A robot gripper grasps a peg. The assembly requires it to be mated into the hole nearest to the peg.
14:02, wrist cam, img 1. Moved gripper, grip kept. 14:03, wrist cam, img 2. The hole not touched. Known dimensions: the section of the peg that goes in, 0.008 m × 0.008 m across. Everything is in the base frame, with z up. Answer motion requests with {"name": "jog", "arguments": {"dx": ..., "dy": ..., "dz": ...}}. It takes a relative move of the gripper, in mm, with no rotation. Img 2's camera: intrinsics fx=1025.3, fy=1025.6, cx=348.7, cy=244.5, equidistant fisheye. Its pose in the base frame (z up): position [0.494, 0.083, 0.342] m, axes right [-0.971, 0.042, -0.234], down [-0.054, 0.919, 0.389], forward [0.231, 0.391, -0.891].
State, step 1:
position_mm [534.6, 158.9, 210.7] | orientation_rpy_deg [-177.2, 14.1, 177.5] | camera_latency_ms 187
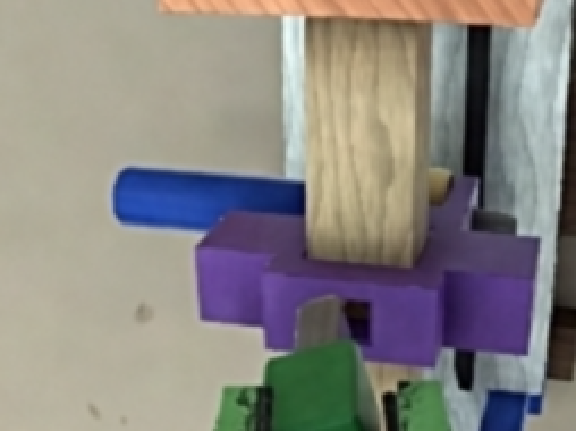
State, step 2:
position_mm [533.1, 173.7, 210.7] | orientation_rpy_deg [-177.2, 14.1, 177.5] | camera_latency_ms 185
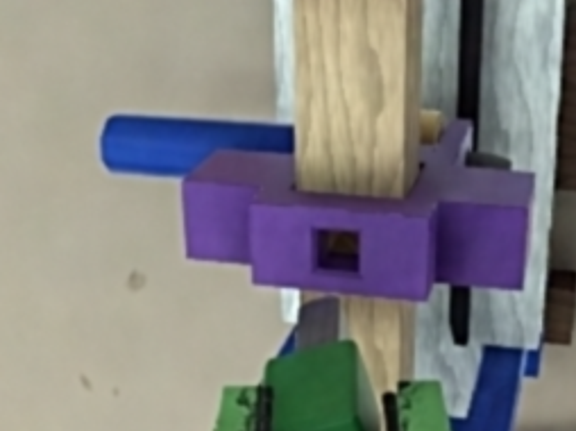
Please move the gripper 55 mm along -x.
{"name": "jog", "arguments": {"dx": -55.0, "dy": 0.0, "dz": 0.0}}
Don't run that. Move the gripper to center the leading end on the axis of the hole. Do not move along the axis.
{"name": "jog", "arguments": {"dx": -0.4, "dy": -7.6, "dz": 0.0}}
